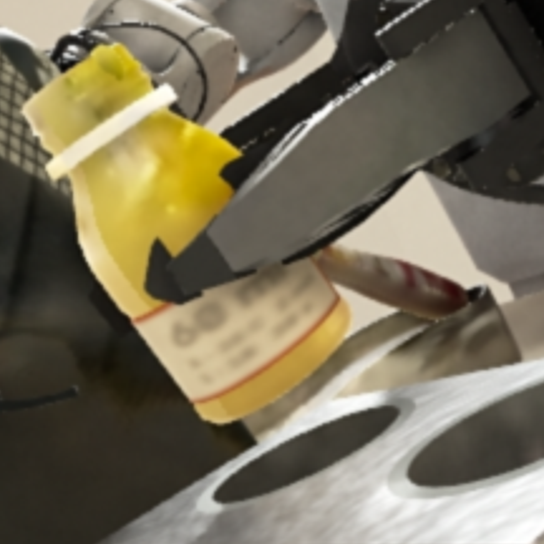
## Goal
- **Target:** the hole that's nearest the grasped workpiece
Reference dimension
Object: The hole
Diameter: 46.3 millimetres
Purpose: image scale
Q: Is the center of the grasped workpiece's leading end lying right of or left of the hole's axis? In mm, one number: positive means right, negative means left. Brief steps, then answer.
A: Lower end at (284, 371), hole at (306, 452)
Gap along the axis ≈ 18.8 mm
Pushed straight in, it lands at (317, 445)
Its miss has a component of 12.6 px right
Scale that way ≈ 4.43 px/mm
Offset = 12.6 / 4.43 = 2.8 mm
=> 2.8
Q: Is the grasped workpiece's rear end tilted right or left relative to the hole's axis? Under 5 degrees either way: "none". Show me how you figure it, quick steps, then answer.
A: Lower end at (284, 371)
50 mm back along its center line: (154, 191)
If it were straight, that would be at (193, 170)
The difference has a component of 44.1 px left
At about 4.53 px/mm, that's 44.1 / 4.53 = 9.7 mm
Its rear end leans asin(9.7 / 50) = 11° that way, so its lower end points right
=> Left
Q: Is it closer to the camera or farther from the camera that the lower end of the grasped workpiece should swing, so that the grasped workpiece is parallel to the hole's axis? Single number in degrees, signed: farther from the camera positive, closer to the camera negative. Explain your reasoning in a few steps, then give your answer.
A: If it were straight, the grasped workpiece would be seen about 83° from end-on
It's seen about 76° from end-on
Its rear end leans 83 - 76 = 7° closer to the camera, so its lower end points farther from the camera
=> -7
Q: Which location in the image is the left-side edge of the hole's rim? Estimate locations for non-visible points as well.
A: (212, 497)
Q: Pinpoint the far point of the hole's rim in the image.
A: (299, 434)
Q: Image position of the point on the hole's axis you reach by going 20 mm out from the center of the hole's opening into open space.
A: (270, 371)
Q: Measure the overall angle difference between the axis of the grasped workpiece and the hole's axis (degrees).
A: 13 degrees
